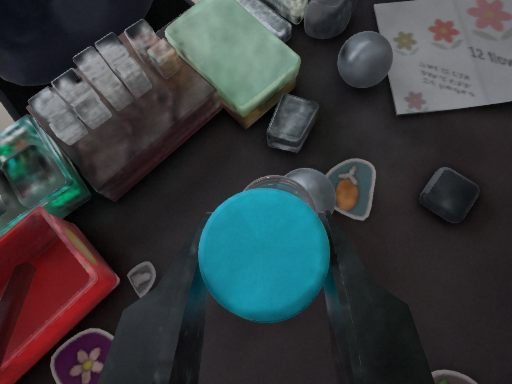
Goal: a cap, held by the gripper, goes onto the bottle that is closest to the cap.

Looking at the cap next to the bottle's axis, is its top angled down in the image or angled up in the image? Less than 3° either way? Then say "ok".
ok

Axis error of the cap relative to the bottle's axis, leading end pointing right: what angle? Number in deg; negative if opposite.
0

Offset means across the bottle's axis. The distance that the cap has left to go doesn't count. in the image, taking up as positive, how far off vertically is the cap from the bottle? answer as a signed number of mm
-15.4 mm

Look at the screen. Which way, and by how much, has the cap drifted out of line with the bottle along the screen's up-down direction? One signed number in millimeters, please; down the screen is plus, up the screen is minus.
+15.4 mm

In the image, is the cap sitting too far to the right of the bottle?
No

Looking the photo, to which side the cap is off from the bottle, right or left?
Left

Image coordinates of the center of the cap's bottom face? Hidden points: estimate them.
(266,258)

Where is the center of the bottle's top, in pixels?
(274,211)

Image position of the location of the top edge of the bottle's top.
(273,174)

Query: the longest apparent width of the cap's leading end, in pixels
121

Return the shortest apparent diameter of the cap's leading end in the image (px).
119

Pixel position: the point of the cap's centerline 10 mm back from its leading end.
(264,253)

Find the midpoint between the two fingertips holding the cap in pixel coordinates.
(265,216)

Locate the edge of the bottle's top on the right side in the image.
(314,210)

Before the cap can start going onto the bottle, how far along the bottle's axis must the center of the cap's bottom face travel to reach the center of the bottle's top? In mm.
Unclear from nearly end-on: probably 0 to 11 mm. A look from the side would settle it.

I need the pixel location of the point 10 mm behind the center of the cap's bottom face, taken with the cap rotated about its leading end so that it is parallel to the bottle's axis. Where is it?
(264,253)

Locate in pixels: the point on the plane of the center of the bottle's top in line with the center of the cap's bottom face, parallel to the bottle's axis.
(267,262)
